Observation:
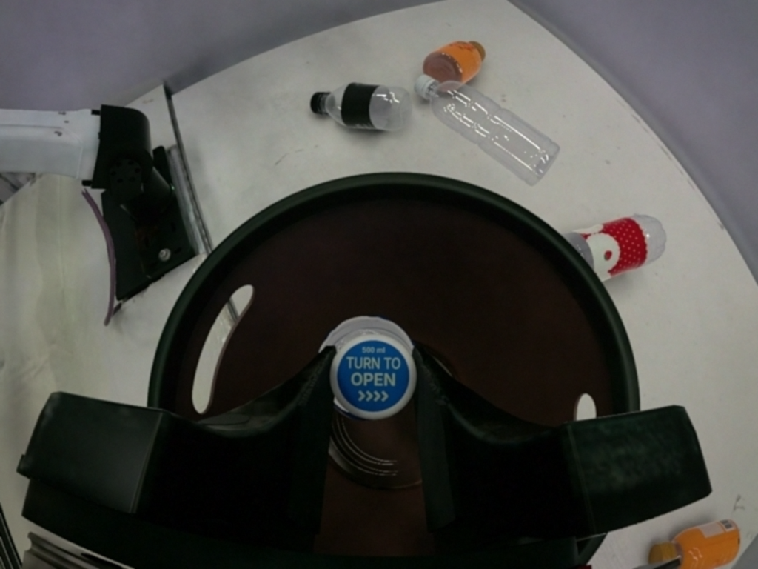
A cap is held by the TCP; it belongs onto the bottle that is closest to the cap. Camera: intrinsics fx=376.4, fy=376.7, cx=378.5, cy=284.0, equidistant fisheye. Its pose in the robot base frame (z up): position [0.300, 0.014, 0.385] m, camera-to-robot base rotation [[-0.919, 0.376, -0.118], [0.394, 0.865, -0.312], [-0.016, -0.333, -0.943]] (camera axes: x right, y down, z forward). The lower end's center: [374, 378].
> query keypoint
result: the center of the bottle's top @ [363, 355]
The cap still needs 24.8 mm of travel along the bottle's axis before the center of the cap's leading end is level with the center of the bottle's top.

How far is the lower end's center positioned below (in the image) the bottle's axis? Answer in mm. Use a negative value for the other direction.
12.7

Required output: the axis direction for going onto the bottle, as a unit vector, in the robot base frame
[0.00, 0.00, -1.00]

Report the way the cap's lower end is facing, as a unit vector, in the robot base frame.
[0.00, -0.02, -1.00]

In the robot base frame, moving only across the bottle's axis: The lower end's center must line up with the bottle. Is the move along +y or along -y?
-y

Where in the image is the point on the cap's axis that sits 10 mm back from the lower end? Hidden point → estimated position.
[373, 376]

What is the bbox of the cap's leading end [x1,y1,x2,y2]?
[333, 339, 414, 419]

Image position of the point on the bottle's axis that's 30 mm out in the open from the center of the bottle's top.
[359, 343]

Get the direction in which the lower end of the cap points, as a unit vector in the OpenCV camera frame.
[0.01, 0.31, 0.95]

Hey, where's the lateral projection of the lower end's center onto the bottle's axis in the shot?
[360, 346]

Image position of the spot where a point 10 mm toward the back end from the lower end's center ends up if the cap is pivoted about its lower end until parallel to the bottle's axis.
[373, 376]

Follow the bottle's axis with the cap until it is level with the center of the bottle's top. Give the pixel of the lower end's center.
[375, 383]
